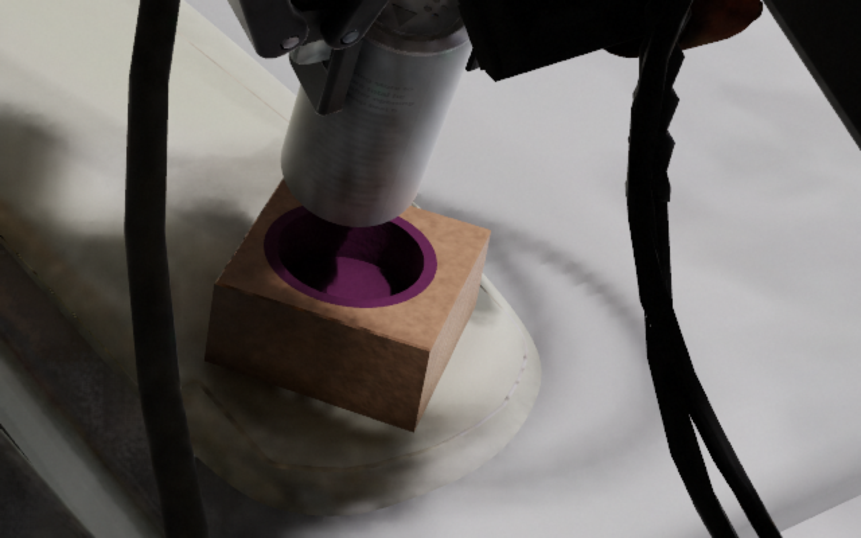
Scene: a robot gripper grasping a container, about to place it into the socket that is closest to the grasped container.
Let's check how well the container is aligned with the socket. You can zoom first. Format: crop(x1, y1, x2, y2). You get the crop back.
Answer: crop(120, 0, 610, 490)
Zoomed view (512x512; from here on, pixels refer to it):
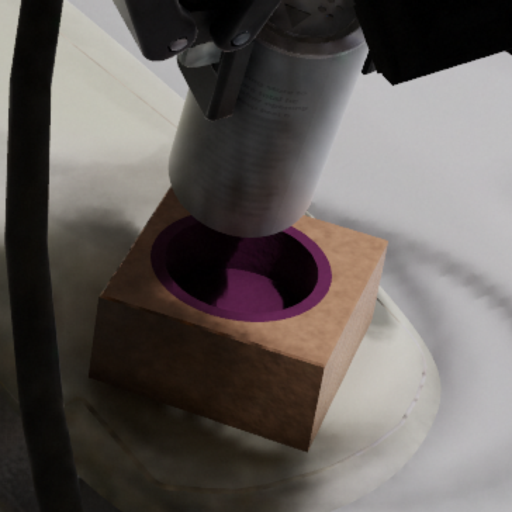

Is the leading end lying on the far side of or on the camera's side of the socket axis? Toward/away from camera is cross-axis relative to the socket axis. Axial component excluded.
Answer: far side

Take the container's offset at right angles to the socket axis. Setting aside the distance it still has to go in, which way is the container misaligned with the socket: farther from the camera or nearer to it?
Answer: Farther

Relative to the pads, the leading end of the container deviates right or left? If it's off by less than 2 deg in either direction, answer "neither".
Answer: neither

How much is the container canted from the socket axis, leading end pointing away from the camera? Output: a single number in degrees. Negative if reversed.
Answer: 21

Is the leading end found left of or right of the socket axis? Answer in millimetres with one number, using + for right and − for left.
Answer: -4.0

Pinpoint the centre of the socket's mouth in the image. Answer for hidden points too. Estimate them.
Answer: (241, 264)

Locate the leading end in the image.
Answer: (242, 174)

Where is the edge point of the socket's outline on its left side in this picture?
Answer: (164, 252)

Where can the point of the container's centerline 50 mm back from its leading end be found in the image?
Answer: (276, 70)

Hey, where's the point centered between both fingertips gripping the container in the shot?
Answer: (279, 69)

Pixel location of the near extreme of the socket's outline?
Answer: (233, 311)

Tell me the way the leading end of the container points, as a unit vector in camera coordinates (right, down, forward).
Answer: [-0.20, 0.50, 0.84]

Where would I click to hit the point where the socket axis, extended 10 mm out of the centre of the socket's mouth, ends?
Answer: (246, 236)

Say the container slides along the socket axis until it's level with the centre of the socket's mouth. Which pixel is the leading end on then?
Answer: (229, 252)

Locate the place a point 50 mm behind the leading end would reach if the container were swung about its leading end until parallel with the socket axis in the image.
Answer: (267, 20)

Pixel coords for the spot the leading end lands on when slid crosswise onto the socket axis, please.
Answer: (254, 186)
